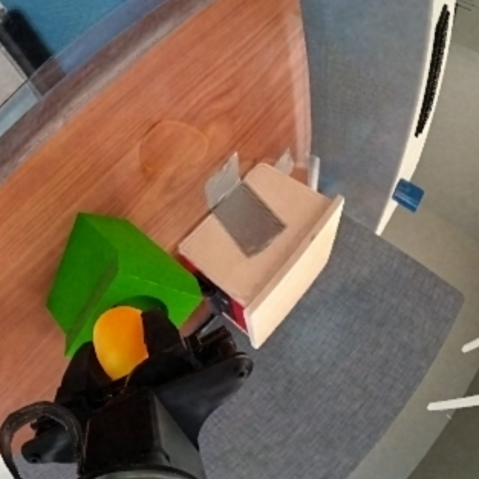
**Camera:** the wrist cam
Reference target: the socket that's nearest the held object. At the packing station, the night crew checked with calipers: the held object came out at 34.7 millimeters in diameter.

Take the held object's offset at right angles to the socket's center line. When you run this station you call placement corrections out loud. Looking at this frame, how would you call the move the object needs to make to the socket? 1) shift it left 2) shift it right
2

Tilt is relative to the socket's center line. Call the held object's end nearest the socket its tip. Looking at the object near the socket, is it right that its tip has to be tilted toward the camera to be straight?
Yes

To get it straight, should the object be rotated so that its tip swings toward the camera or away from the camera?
Toward the camera
